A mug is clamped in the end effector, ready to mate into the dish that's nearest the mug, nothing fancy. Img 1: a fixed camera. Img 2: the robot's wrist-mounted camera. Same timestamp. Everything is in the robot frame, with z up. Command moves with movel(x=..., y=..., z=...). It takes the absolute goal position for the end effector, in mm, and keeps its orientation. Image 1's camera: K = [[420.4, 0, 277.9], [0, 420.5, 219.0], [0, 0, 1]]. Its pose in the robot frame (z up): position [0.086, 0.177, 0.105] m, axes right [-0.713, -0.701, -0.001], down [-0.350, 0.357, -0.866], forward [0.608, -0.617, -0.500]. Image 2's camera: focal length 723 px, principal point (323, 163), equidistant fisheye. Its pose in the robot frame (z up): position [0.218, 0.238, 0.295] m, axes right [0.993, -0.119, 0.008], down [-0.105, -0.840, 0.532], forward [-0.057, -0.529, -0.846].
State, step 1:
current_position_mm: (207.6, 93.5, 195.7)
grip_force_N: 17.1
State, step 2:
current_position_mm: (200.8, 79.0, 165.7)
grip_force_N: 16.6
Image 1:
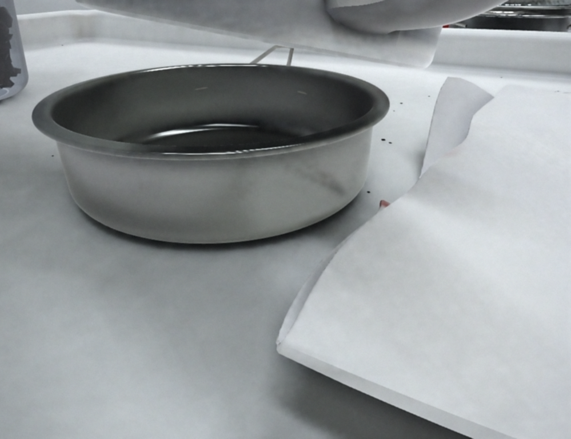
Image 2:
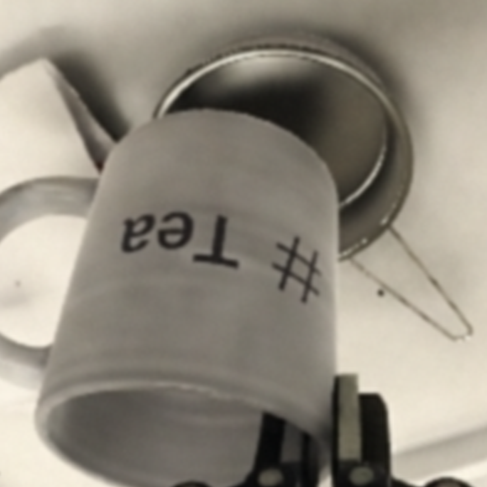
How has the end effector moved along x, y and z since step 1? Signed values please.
(-6.8, -14.5, -30.0)

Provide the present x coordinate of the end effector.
200.8 mm
